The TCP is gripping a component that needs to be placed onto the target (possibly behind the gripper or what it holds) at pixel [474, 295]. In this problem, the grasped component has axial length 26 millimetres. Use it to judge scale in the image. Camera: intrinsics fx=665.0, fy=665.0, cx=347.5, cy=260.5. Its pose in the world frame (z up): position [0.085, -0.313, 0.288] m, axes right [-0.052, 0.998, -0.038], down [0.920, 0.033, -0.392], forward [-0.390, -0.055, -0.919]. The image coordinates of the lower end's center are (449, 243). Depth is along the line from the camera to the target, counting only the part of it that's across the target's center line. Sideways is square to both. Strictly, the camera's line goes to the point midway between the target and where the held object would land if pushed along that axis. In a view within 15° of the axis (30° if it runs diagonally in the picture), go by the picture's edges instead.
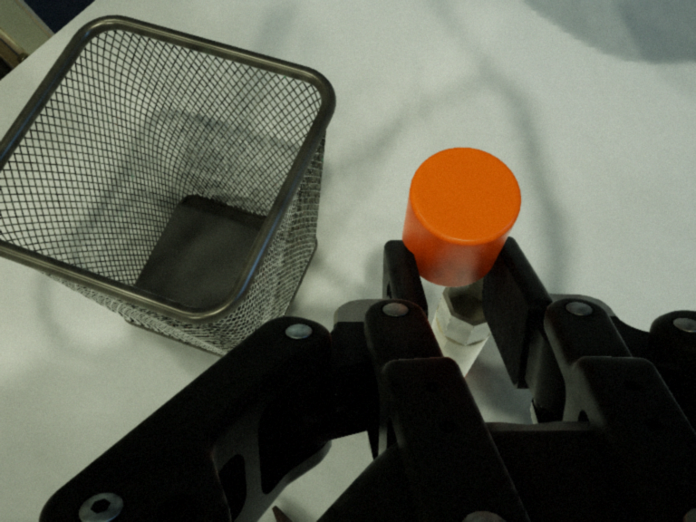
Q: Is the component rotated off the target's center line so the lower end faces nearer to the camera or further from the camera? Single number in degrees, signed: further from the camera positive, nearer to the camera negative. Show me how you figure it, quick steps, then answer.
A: Lower end at (449, 243)
20 mm back along its center line: (461, 206)
If it were straight, that would be at (458, 206)
The difference has a component of 1.1 px further from the camera
At about 3.92 px/mm, that's 1.1 / 3.92 = 0.3 mm
Its top leans asin(0.3 / 20) = 1° that way, so its lower end points nearer to the camera
=> -1
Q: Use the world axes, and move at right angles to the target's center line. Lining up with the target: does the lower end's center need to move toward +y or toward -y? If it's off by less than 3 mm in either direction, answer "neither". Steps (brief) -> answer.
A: Move to the right ≈ 10.9 mm, along [0.30, 0.96, 0.00]
Move further from the camera ≈ 3.0 mm, along [-0.96, 0.30, 0.00]
y: 10.9 × 0.96 + 3.0 × 0.3 = 11.4 mm
=> +y
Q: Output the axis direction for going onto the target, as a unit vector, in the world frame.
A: [0.00, 0.00, -1.00]
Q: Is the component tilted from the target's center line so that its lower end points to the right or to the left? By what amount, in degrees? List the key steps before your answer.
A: Lower end at (449, 243)
20 mm back along its center line: (461, 206)
If it were straight, that would be at (458, 206)
The difference has a component of 2.6 px to the right
At about 4.46 px/mm, that's 2.6 / 4.46 = 0.6 mm
Its top leans asin(0.6 / 20) = 2° that way, so its lower end points to the left
=> left, 2°
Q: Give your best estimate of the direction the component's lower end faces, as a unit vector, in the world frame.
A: [0.00, -0.03, -1.00]
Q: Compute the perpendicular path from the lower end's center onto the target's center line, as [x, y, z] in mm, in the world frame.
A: [0.4, 11.3, 0.0]
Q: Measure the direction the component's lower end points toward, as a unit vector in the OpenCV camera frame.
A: [0.01, 0.39, 0.92]
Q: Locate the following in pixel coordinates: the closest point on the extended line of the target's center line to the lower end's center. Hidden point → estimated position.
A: (494, 246)
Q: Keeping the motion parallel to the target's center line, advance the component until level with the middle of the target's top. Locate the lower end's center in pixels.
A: (437, 292)
